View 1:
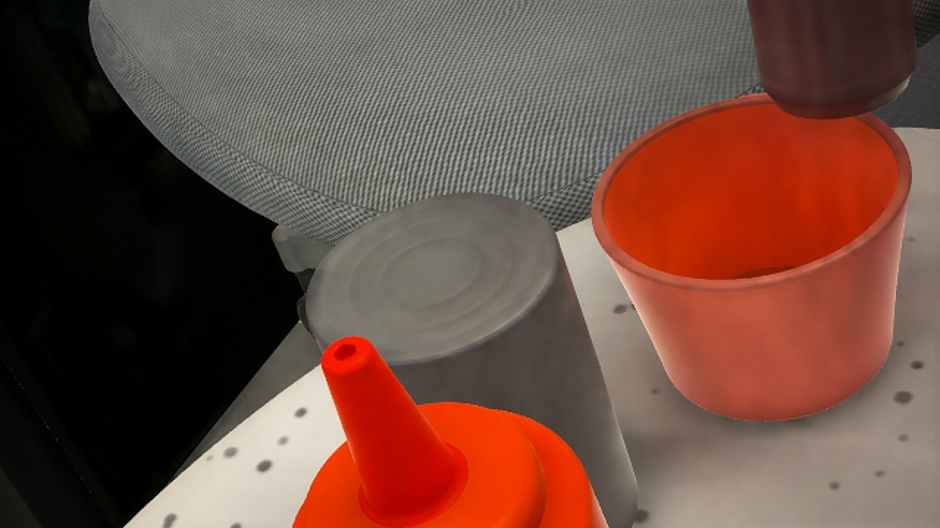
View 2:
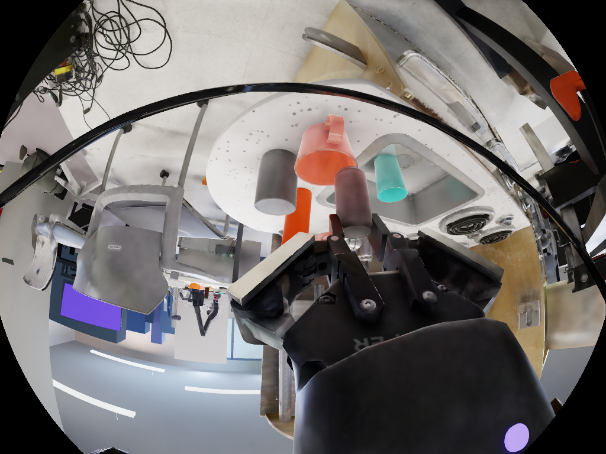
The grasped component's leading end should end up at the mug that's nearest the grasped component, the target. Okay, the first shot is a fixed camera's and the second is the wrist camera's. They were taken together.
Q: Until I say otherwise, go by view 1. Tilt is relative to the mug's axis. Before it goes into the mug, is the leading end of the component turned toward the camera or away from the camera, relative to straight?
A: toward
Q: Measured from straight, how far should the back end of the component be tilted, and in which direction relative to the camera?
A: 5°, toward the camera
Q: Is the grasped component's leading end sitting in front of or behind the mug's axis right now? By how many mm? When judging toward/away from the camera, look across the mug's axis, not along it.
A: Behind, 9 mm
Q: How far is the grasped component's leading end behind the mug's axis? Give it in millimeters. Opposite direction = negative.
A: 9
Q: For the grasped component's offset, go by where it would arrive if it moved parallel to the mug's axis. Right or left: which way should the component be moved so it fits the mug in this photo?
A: left
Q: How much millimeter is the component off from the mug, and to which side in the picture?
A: 19 mm to the right
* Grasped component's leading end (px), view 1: x=840, y=87
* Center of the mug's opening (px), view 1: x=745, y=182
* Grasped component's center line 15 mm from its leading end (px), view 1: x=830, y=11
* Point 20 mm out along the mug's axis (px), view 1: x=728, y=92
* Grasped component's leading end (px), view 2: x=349, y=175
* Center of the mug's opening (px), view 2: x=326, y=169
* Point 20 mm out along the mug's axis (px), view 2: x=326, y=188
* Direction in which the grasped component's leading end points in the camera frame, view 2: [0.03, -0.90, 0.44]
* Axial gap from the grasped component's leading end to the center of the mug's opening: 11 mm
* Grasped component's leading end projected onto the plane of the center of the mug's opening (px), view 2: x=348, y=164
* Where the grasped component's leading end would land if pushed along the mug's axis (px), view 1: x=846, y=136
